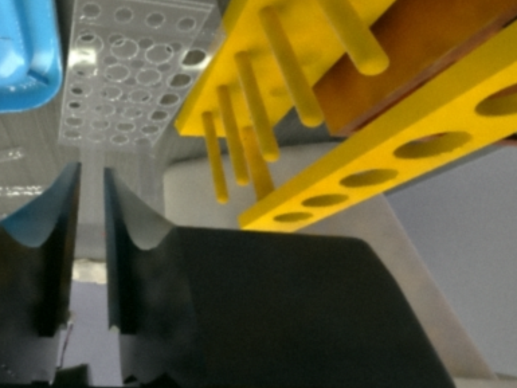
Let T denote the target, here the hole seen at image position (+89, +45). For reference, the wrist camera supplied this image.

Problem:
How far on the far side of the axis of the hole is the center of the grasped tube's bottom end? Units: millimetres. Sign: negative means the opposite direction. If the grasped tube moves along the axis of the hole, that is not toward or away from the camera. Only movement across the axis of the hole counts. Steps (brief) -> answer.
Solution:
Leading end at x=93, y=67, hole at x=89, y=45
Gap along the axis ≈ 5.9 mm
Pushed straight in, it lands at x=94, y=58
Its miss has a component of 13.4 px farther from the camera
Scale that way ≈ 1.36 px/mm
Offset = 13.4 / 1.36 = 9.9 mm
=> 9.9
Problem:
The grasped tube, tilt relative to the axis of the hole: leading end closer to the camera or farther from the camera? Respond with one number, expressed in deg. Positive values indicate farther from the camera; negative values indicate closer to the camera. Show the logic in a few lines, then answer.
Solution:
If it were straight, the grasped tube would be seen about 48° from end-on
It's seen about 63° from end-on
Its back end leans 63 - 48 = 15° farther from the camera, so its leading end points closer to the camera
=> -15
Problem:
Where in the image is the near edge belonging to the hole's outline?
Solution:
x=89, y=35
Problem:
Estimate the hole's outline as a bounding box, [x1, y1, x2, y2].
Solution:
[76, 35, 102, 54]
